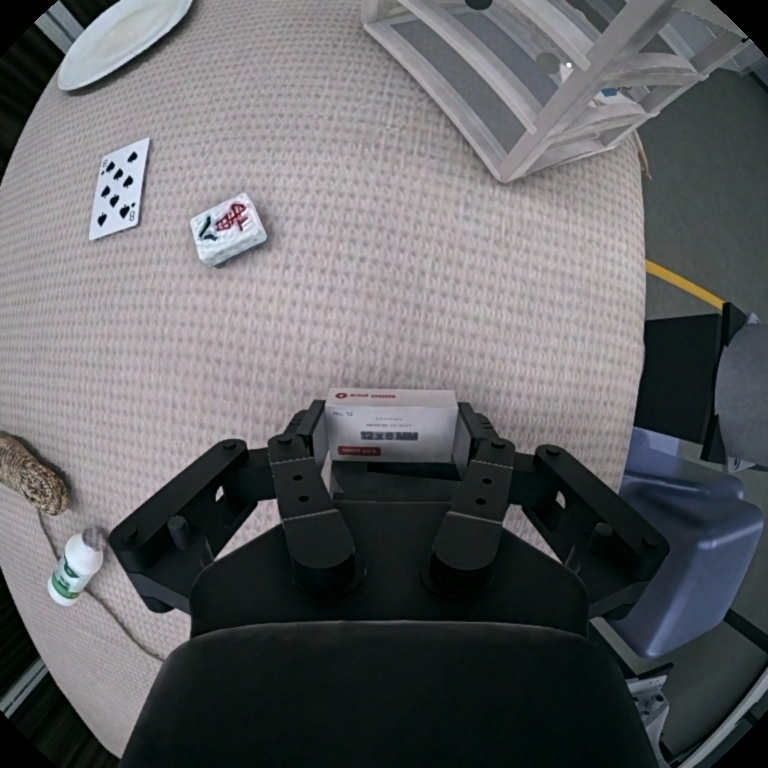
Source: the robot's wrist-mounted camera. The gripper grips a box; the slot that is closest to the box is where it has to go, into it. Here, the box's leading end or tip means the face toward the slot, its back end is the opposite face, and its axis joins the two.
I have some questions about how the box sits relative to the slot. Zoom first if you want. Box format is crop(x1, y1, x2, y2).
crop(220, 260, 520, 560)
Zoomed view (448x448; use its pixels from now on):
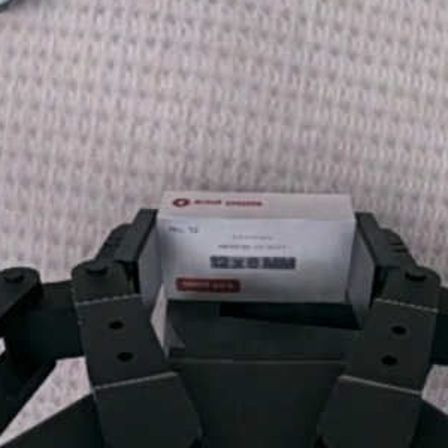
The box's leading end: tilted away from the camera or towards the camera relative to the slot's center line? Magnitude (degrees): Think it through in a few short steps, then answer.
If it were straight, the box would be seen about 61° from end-on
It's seen about 50° from end-on
Its back end leans 61 - 50 = 11° towards the camera, so its leading end points away from the camera
Final answer: away, 11°
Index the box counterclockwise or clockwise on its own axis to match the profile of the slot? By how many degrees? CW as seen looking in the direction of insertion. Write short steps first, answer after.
Across its leading end, its midline runs from (167, 284) to (341, 287)
Matched to the slot, that would run from (167, 285) to (340, 286)
So it's rolled about 1° clockwise
Final answer: counterclockwise, 1°
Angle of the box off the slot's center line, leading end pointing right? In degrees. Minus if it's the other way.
6
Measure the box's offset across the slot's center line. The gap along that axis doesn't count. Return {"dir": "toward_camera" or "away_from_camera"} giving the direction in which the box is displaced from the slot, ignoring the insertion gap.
{"dir": "toward_camera"}
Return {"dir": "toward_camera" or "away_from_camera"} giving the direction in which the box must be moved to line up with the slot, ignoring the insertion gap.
{"dir": "away_from_camera"}
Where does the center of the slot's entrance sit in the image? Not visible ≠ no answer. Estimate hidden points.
(305, 312)
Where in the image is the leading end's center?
(254, 286)
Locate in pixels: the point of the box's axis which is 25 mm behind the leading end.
(256, 219)
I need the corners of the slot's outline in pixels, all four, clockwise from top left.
(220, 290), (379, 307), (391, 332), (219, 315)
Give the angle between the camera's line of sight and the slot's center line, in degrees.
60°
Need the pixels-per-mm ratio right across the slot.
3.0
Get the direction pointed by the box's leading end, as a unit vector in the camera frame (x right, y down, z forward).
[-0.01, 0.88, 0.47]
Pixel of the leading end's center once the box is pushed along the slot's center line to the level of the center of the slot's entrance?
(250, 308)
